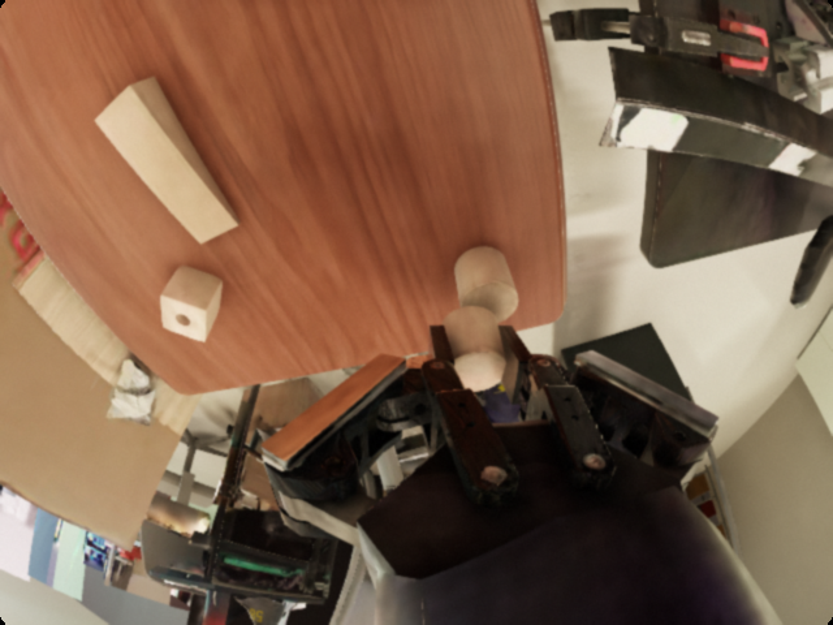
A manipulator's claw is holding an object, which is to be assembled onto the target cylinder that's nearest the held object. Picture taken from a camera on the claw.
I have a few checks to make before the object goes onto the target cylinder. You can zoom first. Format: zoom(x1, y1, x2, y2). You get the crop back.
zoom(400, 240, 560, 400)
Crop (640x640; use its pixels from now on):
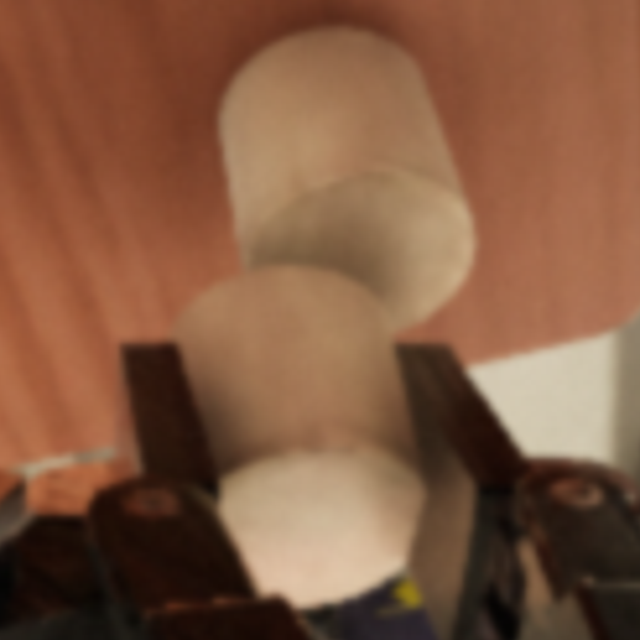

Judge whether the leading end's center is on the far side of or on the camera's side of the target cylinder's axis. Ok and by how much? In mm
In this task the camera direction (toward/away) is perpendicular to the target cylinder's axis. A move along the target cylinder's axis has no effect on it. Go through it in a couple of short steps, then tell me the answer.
Leading end at (276, 351), target cylinder at (360, 263)
Gap along the axis ≈ 3.2 mm
Pushed straight on, it lands at (273, 332)
Its miss has a component of 48.6 px away from the camera
Scale that way ≈ 5.61 px/mm
Offset = 48.6 / 5.61 = 8.7 mm
=> 8.7 mm to the far side

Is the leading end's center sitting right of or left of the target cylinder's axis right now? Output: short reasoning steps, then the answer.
Leading end at (276, 351), target cylinder at (360, 263)
Gap along the axis ≈ 3.2 mm
Pushed straight on, it lands at (273, 332)
Its miss has a component of 100.5 px left
Scale that way ≈ 8.05 px/mm
Offset = 100.5 / 8.05 = 12.5 mm
=> Left

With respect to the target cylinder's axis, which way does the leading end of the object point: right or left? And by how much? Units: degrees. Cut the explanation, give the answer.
0°
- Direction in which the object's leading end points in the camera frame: [-0.03, -0.67, 0.75]
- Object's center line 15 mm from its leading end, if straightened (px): (293, 444)
